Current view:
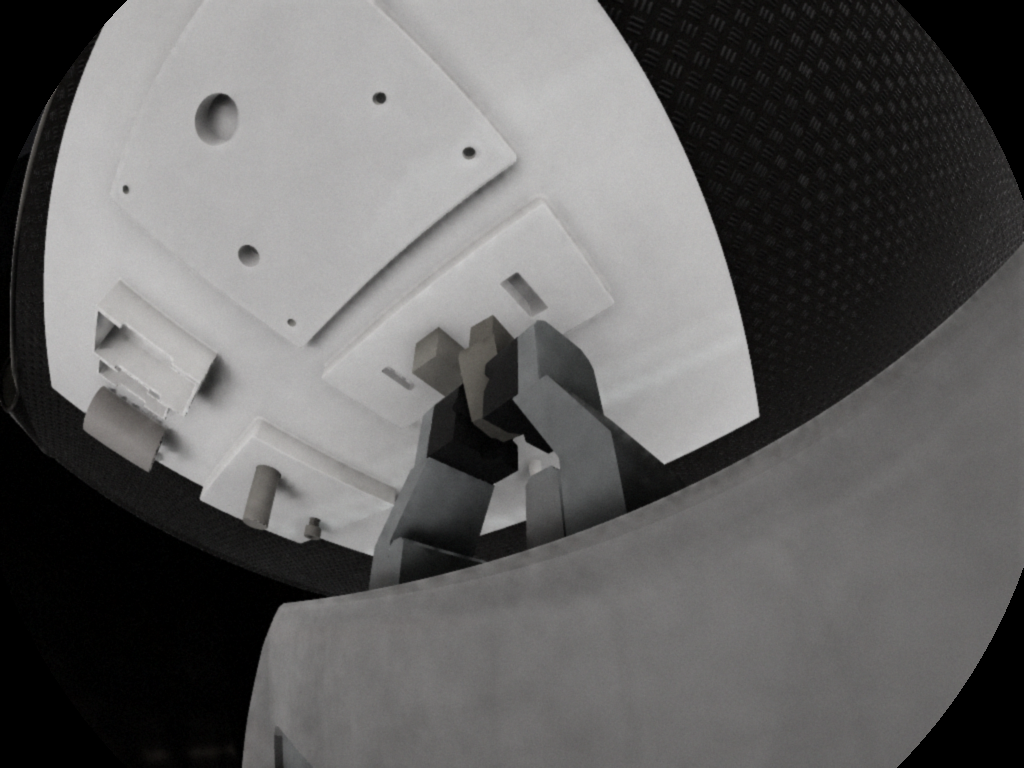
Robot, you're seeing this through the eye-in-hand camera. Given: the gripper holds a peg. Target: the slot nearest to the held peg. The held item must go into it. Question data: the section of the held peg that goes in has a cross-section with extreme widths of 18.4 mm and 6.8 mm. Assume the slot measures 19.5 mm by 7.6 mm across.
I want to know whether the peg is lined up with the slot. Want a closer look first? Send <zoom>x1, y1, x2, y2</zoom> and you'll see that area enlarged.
<zoom>340, 180, 600, 440</zoom>
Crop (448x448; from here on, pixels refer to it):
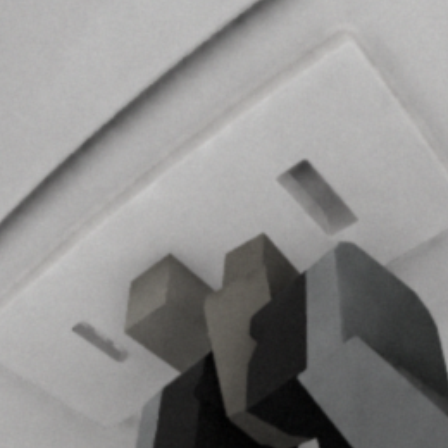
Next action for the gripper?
Tilt the peg's back end 4° right, pivoting on its leading end. Roll it 3° counterclockwise, as seen from its back end. Shift the peg 9 mm right and 12 mm to the far side. Then guide it straight in.
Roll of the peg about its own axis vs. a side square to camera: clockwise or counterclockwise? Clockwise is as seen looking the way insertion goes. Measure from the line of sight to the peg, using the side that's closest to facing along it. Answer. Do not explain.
counterclockwise
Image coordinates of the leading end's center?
[281, 284]
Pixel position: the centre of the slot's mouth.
[318, 200]
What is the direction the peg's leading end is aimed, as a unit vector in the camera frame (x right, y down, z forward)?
[-0.02, -0.73, 0.68]
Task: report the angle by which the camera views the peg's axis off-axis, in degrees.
41
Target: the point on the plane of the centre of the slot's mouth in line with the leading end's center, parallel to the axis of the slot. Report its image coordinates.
[267, 155]
